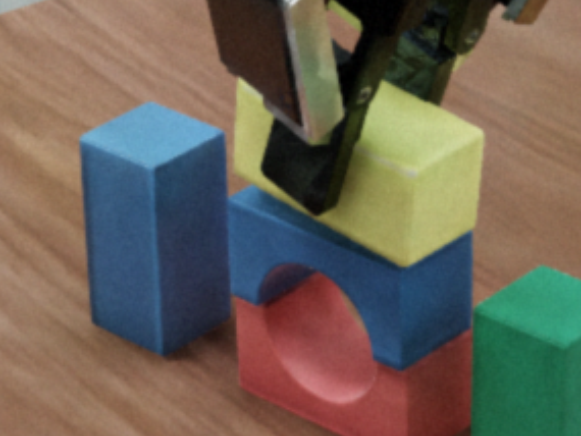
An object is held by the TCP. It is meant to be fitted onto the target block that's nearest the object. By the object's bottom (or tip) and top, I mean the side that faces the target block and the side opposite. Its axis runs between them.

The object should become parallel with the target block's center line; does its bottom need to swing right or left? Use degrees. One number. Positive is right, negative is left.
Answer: 4

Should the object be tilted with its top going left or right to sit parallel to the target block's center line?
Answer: Left

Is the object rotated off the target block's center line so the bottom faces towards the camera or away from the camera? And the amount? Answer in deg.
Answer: 4° away

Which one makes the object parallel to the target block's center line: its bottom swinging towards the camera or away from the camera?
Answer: Towards

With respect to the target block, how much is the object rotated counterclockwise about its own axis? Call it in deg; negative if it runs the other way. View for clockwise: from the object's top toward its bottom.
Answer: 0
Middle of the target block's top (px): [348, 212]
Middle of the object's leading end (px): [353, 201]
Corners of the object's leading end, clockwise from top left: [230, 174], [305, 135], [478, 228], [404, 271]
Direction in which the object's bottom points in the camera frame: [-0.06, 0.81, 0.59]
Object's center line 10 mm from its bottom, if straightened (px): [352, 166]
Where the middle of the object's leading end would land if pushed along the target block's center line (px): [353, 215]
